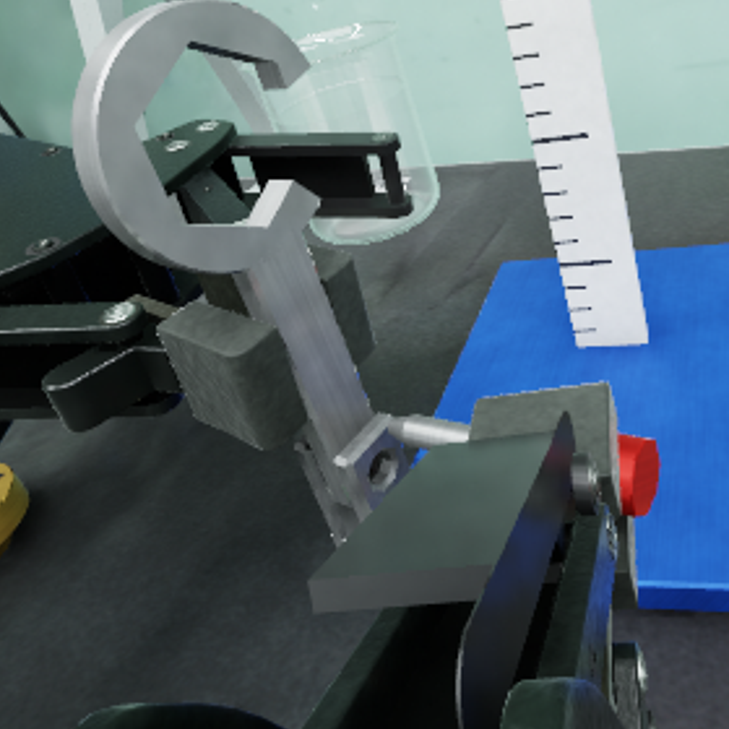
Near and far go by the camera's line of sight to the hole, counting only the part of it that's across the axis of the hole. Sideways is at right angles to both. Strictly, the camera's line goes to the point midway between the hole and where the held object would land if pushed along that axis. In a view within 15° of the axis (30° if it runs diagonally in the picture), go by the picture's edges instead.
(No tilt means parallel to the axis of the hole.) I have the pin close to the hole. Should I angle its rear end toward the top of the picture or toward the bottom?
Bottom
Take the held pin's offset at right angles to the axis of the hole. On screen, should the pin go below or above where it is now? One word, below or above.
below
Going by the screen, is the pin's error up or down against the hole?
The error is up on the screen.
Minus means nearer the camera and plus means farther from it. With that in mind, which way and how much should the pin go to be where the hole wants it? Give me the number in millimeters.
+4 mm
